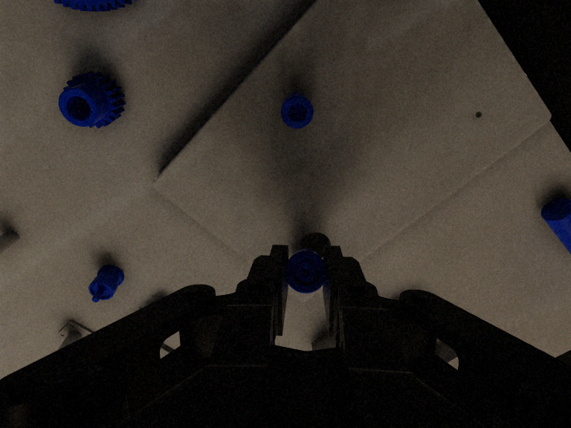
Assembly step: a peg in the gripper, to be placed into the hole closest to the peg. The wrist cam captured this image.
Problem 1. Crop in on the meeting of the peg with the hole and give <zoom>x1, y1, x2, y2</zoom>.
<zoom>210, 230, 400, 420</zoom>
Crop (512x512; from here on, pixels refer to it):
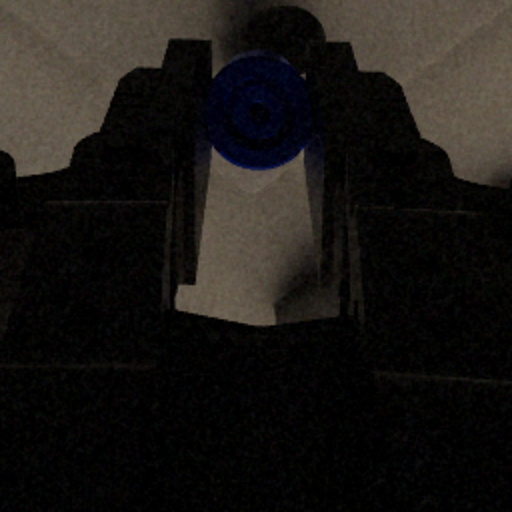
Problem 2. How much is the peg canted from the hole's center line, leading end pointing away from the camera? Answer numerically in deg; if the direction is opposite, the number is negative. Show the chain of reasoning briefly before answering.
If it were straight, the peg would be seen about 37° from end-on
It's seen about 4° from end-on
Its back end leans 37 - 4 = 33° closer to the camera, so its leading end points farther from the camera
Final answer: 33
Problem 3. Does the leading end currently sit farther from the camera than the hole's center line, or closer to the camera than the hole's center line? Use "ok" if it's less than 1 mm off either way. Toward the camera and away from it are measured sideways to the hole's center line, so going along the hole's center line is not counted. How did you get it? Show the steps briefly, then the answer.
Leading end at x=258, y=91, hole at x=281, y=43
Gap along the axis ≈ 5.2 mm
Pushed straight in, it lands at x=257, y=75
Its miss has a component of 30.5 px farther from the camera
Scale that way ≈ 4.24 px/mm
Offset = 30.5 / 4.24 = 7.2 mm
Final answer: Farther
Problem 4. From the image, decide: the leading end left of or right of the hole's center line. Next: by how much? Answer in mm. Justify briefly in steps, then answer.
Leading end at x=258, y=91, hole at x=281, y=43
Gap along the axis ≈ 5.2 mm
Pushed straight in, it lands at x=257, y=75
Its miss has a component of 27.9 px left
Scale that way ≈ 5.13 px/mm
Offset = 27.9 / 5.13 = 5.4 mm
Final answer: Left, 5.4 mm
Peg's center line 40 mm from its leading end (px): x=258, y=108
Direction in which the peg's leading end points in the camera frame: [0.05, 0.07, 1.00]
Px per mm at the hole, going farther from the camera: 4.3
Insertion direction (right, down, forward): [0.00, -0.48, 0.88]
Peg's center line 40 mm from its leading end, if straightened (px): x=270, y=246
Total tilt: 33°
